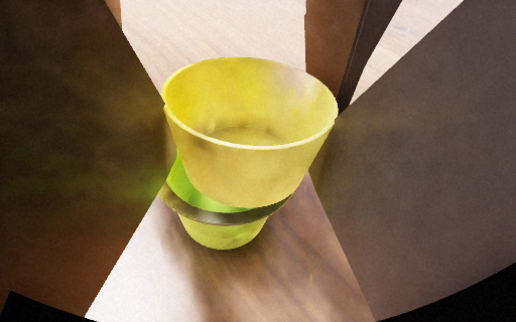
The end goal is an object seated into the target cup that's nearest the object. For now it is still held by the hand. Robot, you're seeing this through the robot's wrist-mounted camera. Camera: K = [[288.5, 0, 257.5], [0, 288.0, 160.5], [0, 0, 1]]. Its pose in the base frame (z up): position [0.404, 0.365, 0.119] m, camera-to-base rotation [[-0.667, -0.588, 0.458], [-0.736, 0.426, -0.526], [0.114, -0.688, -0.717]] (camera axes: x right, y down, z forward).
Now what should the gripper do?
Tilt the object's tail end 4° nearer to the camera, pivoting on its bottom. Shift the object 7 mm to the left and 5 mm further from the camera. Then push it straight in.

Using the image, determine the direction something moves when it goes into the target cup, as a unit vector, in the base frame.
[0.00, 0.00, -1.00]

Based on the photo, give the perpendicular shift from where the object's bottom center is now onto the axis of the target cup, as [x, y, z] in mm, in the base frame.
[8.2, 1.7, 0.0]

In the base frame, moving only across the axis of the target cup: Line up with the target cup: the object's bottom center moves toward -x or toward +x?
+x
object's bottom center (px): (244, 161)
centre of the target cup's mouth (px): (226, 159)
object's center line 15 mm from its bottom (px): (248, 128)
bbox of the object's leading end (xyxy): [184, 126, 303, 208]
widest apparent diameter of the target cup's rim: 125 px
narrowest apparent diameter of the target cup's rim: 90 px
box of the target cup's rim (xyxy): [162, 121, 287, 211]
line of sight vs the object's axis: 47°
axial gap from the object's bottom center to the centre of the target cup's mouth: 5 mm
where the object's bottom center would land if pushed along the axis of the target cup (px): (243, 170)
